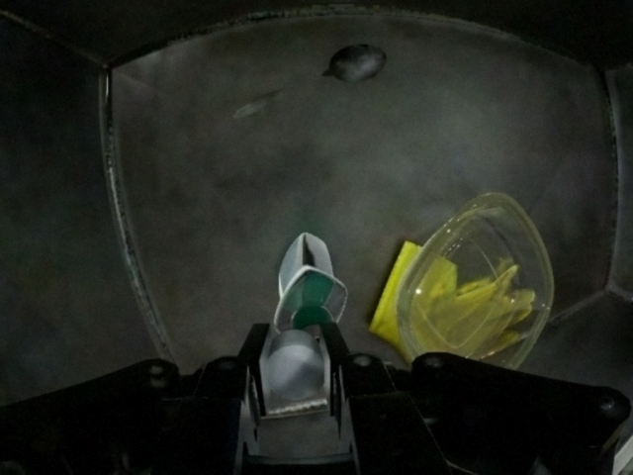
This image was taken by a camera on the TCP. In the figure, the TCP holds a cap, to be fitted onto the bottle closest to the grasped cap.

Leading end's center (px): (294, 355)
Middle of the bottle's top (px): (315, 342)
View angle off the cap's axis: 22.1°
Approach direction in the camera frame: [-0.10, -0.21, 0.97]
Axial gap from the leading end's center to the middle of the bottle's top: 6.5 mm
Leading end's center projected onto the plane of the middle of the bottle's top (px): (294, 346)
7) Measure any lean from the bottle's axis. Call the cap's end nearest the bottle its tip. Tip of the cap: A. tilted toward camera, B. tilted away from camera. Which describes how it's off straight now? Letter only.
B
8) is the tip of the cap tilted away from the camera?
yes
